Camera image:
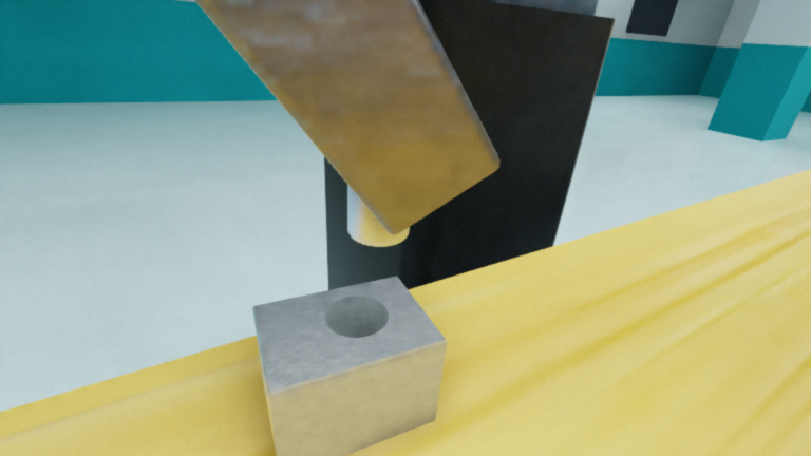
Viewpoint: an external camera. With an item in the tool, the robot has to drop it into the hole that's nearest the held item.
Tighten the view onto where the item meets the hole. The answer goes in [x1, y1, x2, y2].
[300, 170, 470, 340]
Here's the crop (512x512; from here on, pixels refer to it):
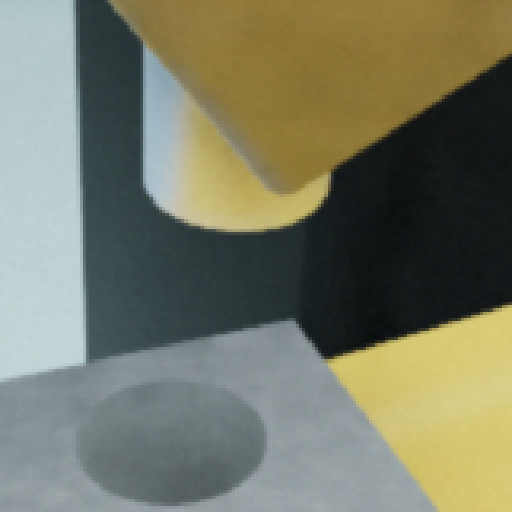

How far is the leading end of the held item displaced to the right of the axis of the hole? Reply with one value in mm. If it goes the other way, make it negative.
3.9

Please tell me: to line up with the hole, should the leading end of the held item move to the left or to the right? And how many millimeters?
3.9 mm left

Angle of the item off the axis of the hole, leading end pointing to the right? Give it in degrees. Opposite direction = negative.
-0.3

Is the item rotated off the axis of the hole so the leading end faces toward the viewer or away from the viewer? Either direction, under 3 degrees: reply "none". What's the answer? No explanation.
none

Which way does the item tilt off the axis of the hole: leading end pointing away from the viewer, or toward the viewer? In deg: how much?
1.0 degrees away

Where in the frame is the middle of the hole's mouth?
[172, 438]

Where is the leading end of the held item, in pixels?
[236, 186]

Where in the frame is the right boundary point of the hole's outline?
[267, 438]

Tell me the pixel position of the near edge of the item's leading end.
[237, 233]

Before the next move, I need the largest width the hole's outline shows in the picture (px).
192

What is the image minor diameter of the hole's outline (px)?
125

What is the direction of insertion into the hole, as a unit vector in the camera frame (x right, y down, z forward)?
[-0.06, 0.89, 0.45]

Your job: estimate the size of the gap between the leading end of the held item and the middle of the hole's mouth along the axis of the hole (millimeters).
20.5

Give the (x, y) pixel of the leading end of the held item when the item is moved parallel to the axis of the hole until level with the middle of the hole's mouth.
[227, 437]

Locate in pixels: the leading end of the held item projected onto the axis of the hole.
[174, 185]

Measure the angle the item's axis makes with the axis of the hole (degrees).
1.0
